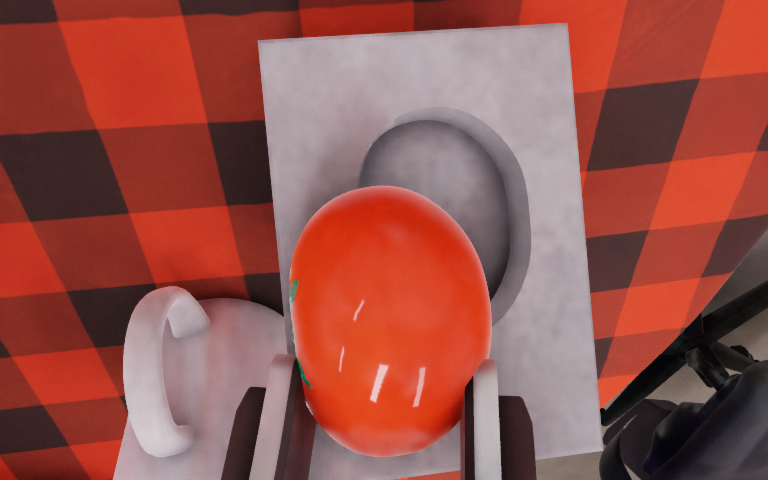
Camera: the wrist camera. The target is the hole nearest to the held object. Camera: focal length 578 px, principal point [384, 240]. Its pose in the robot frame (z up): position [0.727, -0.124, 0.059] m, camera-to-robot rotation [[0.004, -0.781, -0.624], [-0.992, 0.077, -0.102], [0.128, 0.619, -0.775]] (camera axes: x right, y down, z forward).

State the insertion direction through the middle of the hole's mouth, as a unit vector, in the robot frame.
[-0.61, 0.00, -0.79]
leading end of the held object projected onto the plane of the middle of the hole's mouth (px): [381, 306]
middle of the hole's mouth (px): [444, 225]
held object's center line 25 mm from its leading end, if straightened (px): [403, 334]
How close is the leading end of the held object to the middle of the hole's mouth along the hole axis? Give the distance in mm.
Can't tell exactly from nearly end-on: probably 6 to 22 mm. A look from the side would help.
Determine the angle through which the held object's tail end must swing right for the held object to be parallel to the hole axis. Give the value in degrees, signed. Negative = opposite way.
2
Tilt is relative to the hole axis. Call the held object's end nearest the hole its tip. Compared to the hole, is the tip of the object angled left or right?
Right.
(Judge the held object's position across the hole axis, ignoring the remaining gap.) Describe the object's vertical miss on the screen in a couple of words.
Too far down
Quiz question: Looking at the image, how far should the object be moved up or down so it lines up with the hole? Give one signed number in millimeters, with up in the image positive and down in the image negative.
+21.1 mm
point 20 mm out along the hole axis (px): [462, 224]
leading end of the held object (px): [388, 315]
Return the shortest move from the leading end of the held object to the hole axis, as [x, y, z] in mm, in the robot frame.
[15.7, -18.2, -12.1]
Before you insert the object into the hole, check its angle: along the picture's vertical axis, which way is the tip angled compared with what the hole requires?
Up
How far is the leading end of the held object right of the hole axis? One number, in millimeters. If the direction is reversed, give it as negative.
-16.7
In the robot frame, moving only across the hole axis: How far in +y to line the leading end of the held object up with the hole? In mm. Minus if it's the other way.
-18.2
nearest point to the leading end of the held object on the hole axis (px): [459, 224]
